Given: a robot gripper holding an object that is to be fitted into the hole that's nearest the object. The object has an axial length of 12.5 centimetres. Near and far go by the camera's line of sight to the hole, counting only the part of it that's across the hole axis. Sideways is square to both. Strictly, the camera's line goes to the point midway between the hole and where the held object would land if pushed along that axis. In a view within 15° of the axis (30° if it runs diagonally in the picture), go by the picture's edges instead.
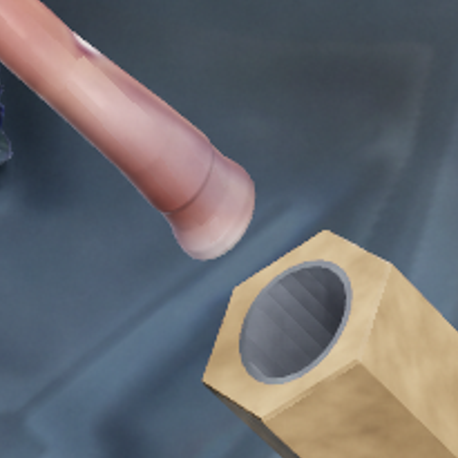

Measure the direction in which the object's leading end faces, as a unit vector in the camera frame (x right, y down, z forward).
[0.58, 0.55, 0.60]
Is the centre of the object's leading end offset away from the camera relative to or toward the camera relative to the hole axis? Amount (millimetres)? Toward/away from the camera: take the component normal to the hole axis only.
toward, 5.3 mm
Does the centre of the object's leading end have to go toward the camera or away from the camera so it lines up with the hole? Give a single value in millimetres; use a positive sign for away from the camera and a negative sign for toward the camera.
5.3
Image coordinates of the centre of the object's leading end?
[224, 221]
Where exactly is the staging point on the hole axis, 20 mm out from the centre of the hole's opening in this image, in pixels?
[181, 212]
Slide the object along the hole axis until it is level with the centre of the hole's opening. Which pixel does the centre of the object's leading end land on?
[331, 327]
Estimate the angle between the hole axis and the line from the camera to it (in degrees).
53°
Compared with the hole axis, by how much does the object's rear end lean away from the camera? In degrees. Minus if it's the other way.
0
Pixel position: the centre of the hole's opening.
[293, 322]
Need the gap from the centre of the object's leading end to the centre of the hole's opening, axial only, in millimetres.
19.1 mm
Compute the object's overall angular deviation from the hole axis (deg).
0°
